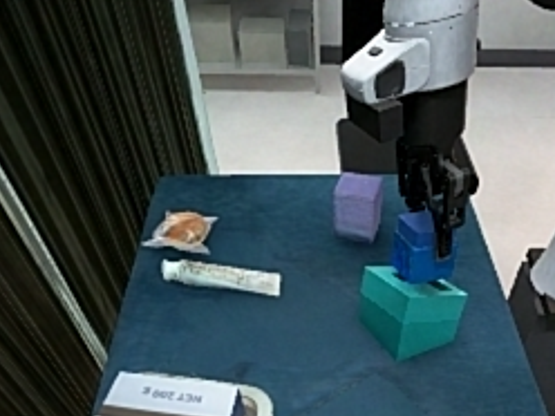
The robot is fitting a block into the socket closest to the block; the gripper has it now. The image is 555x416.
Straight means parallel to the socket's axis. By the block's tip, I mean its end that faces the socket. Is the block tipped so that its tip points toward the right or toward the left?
Its tip points toward the right.

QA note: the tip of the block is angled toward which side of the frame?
Right

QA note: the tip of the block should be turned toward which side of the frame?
Left

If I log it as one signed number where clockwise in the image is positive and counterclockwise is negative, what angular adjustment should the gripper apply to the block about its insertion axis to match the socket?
-9°

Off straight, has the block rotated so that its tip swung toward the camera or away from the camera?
Away from the camera

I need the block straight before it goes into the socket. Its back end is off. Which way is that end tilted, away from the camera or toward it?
Toward the camera.
